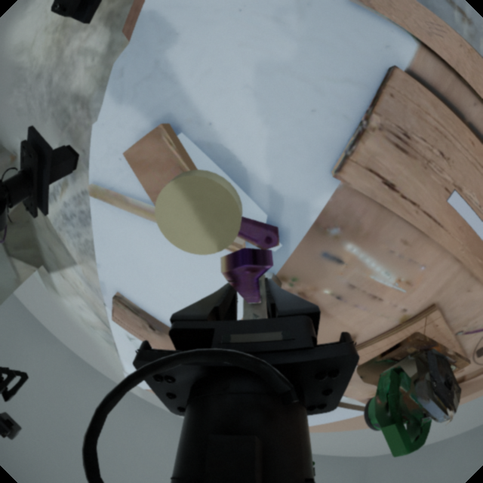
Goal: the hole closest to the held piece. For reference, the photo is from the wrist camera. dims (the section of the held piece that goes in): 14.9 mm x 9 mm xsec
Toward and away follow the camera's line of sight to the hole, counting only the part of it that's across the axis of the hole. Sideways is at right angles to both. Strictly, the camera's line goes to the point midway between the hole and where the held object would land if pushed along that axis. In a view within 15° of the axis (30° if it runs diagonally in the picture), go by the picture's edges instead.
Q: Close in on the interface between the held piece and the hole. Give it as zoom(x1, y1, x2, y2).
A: zoom(220, 230, 320, 330)
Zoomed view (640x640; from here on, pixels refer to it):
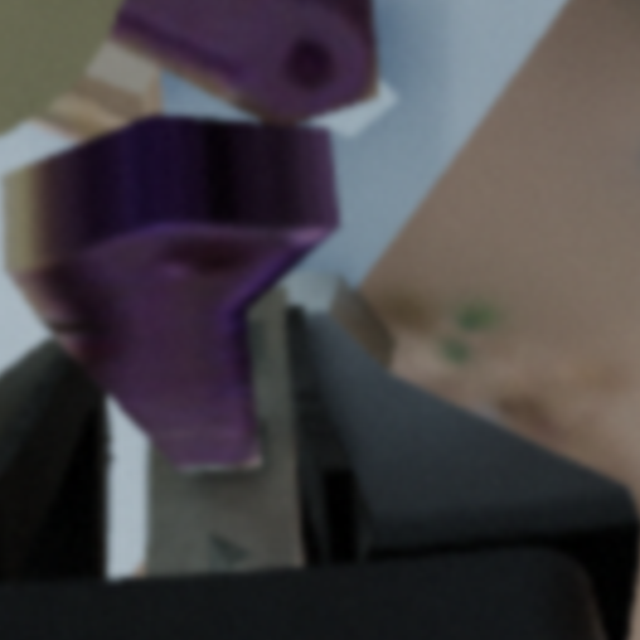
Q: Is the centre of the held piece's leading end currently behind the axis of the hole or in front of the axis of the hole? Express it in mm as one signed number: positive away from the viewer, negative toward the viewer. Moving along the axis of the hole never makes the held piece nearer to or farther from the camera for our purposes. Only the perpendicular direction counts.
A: -1.5
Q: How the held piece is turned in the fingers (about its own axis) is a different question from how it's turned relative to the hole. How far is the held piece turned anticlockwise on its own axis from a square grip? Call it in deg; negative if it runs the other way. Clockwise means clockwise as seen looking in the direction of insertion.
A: 0.5
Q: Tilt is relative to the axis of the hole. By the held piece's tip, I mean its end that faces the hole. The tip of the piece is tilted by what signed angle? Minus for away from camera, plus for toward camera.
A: -12.9°
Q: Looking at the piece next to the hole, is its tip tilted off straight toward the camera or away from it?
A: Its tip is tilted off away from the camera.
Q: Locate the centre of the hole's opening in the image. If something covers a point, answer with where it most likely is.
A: (222,448)
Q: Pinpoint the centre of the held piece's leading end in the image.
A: (218,443)
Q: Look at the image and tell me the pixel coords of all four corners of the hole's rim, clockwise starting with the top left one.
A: (177,425), (267,418), (268,471), (177,477)
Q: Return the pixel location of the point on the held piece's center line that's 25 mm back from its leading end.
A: (206,416)
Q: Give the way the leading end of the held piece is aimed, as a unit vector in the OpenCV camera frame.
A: [0.13, 0.41, 0.90]
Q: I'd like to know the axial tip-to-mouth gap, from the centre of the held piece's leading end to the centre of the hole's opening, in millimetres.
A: 6.0
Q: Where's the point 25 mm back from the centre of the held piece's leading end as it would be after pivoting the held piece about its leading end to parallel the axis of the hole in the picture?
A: (192,385)
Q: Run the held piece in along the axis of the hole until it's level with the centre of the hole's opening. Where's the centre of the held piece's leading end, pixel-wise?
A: (224,456)
